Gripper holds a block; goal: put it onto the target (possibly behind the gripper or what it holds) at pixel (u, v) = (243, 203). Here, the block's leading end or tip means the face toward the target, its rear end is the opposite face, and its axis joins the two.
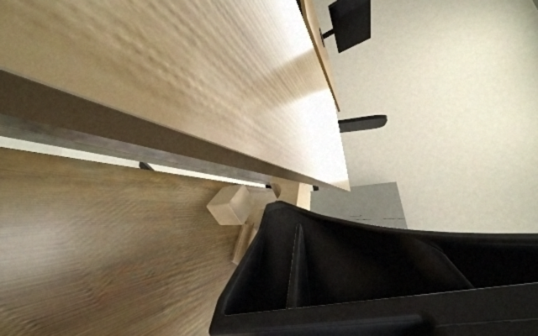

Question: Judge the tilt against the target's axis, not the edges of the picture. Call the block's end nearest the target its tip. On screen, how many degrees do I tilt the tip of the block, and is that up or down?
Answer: 3°, up
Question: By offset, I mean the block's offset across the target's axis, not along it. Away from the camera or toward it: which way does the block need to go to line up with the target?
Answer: away
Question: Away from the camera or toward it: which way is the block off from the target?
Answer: toward
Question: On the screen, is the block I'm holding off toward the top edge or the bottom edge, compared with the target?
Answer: bottom
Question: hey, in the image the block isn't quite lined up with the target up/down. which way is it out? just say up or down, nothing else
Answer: down
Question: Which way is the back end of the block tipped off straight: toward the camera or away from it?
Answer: The back end is tipped away from the camera.
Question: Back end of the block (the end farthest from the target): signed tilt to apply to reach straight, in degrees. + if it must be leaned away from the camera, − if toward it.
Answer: -5°
